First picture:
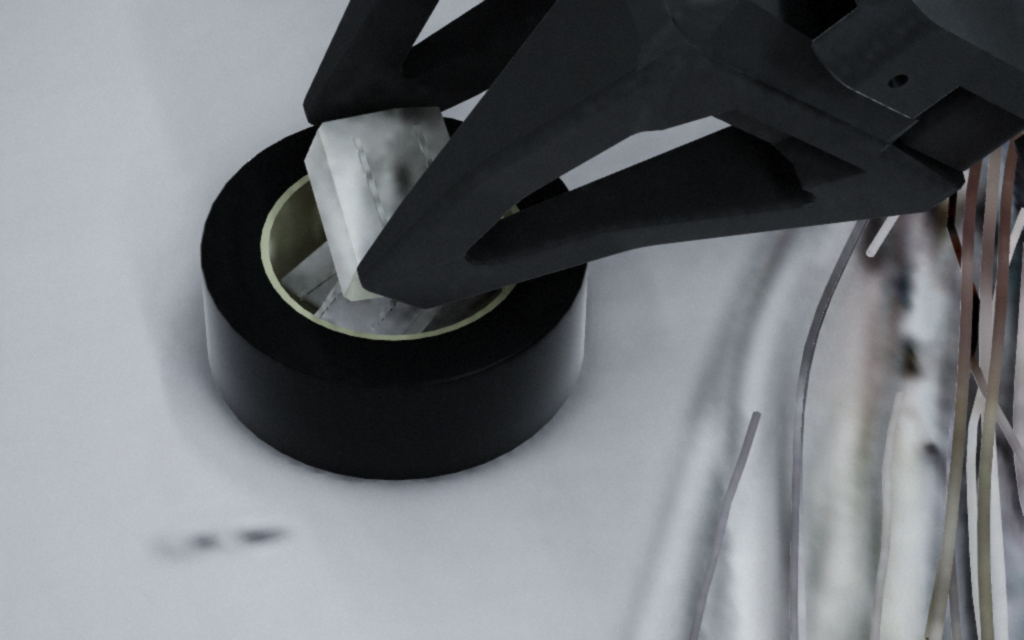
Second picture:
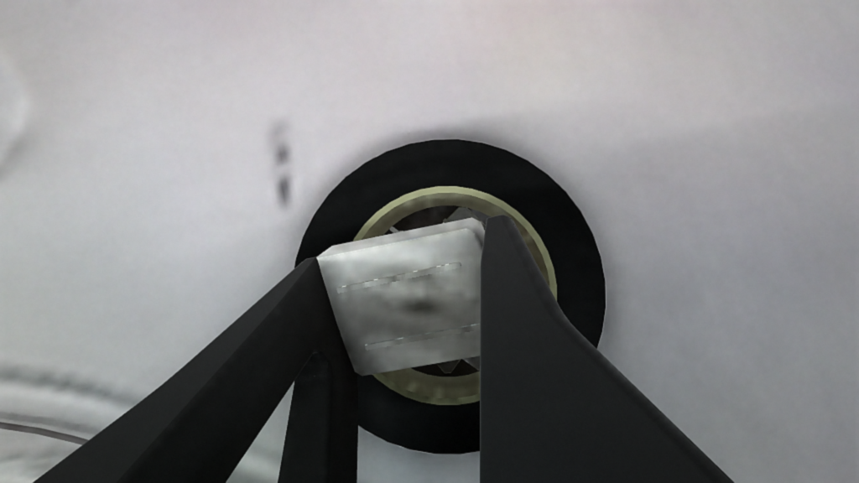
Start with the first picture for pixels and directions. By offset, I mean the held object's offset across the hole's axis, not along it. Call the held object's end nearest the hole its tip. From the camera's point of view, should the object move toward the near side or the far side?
Toward the far side.
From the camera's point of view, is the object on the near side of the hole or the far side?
The near side.
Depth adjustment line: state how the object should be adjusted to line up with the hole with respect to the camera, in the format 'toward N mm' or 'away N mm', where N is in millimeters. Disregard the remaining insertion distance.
away 3.5 mm
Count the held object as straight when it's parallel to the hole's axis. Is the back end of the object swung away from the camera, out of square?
No
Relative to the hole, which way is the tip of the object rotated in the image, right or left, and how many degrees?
Left, 17 degrees
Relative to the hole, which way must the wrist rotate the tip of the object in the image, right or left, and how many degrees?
Right, 17 degrees
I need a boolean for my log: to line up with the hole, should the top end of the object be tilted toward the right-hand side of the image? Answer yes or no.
no
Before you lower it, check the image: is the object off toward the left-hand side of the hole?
Yes
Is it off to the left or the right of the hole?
left
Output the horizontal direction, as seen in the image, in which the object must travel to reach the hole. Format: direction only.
right
